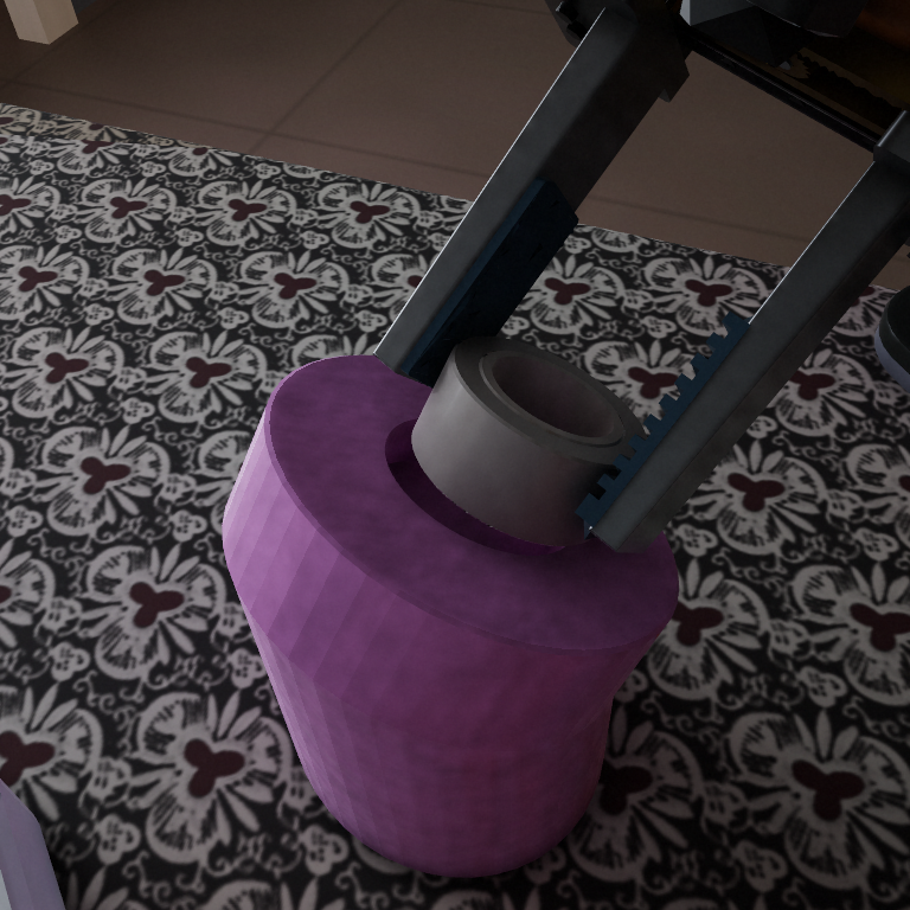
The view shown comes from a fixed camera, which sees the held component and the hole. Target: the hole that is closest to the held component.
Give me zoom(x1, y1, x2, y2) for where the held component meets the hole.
zoom(350, 390, 700, 740)
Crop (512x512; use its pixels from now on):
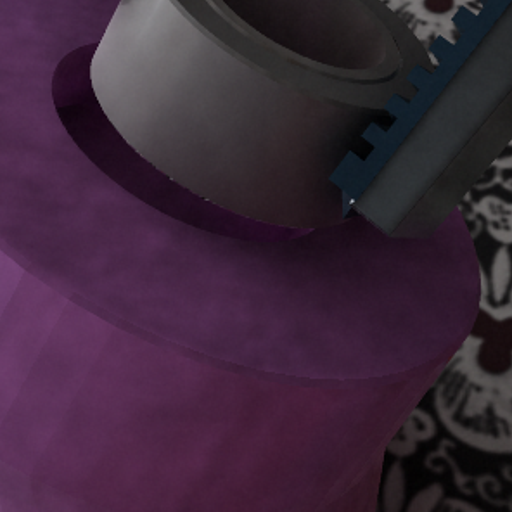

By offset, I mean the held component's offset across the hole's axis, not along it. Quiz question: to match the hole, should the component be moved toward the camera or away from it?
Away from it

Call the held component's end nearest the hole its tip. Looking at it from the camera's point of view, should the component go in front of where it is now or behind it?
behind

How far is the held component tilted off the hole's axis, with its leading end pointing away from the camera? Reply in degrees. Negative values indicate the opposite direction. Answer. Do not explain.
0

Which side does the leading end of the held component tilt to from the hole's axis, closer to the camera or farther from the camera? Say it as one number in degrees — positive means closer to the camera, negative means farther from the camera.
0

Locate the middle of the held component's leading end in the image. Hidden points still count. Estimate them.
(230, 125)

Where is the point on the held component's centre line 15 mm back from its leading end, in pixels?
(283, 32)

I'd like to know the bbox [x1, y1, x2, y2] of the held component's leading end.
[89, 33, 366, 231]

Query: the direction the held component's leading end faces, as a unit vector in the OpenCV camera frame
[-0.41, 0.78, 0.47]

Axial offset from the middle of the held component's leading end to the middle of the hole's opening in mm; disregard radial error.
4.6 mm

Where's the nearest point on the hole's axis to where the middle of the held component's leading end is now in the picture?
(208, 108)

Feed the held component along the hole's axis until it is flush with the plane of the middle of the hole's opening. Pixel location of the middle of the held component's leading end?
(215, 152)
